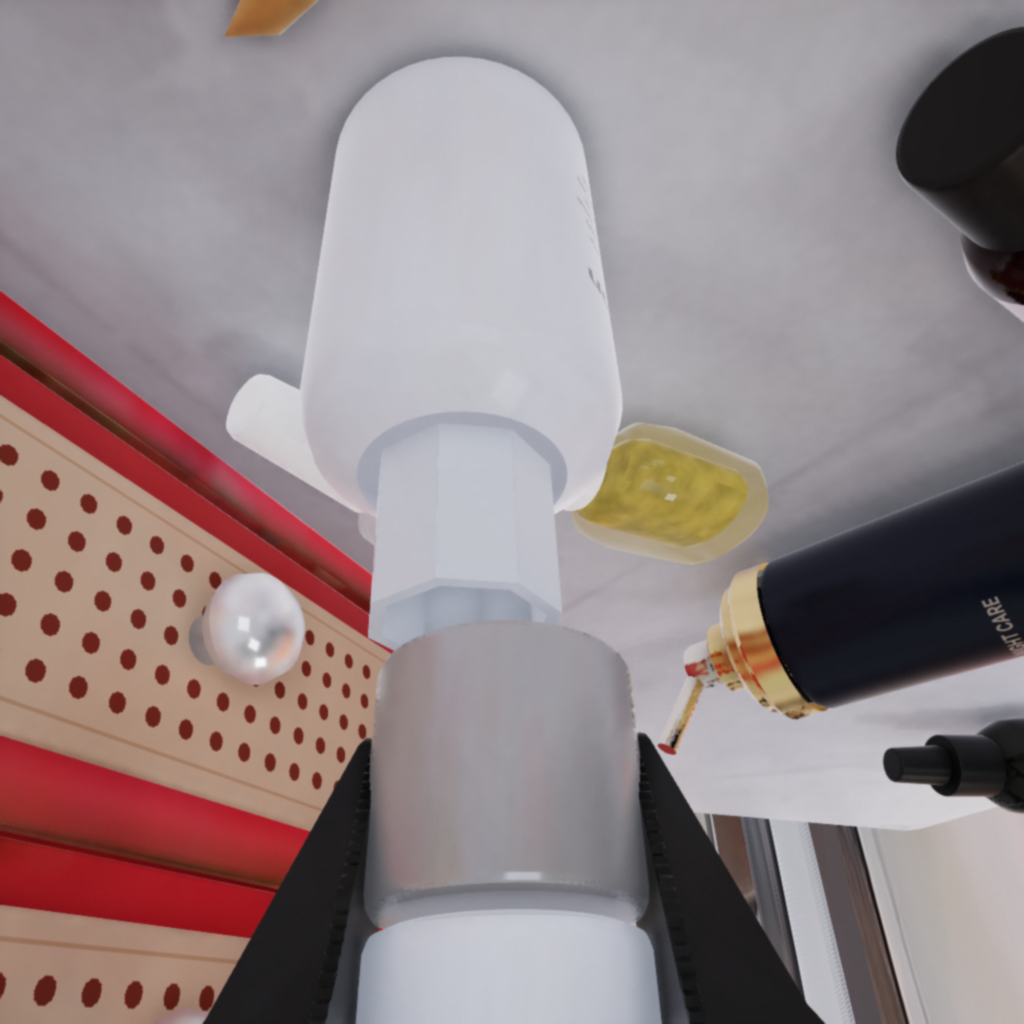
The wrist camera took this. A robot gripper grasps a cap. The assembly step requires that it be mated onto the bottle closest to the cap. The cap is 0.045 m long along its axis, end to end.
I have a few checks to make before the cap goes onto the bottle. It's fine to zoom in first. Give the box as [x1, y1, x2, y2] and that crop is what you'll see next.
[250, 434, 840, 1024]
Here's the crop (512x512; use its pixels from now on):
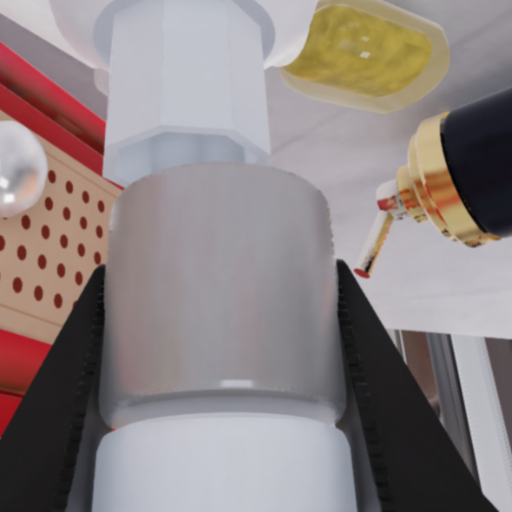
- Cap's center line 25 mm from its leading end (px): [223, 456]
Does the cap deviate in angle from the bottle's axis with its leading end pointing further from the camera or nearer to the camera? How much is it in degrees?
Further, 2 deg
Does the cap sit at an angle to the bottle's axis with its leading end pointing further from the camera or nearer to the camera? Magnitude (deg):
Further, 2 deg
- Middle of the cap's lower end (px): [220, 210]
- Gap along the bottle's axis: 4.9 mm
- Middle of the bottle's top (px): [184, 166]
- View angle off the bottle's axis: 64 deg
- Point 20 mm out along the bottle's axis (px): [185, 345]
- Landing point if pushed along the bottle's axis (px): [219, 171]
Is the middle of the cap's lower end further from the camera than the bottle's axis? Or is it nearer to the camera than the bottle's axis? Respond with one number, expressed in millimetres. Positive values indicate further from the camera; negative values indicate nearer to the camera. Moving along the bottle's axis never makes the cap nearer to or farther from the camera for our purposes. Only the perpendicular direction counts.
1.5
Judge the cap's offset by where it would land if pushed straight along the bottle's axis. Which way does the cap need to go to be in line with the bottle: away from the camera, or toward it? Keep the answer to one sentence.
It needs to go toward the camera.
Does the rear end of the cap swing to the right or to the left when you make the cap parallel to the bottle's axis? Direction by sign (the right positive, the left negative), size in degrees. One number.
1
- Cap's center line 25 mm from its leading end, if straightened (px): [229, 457]
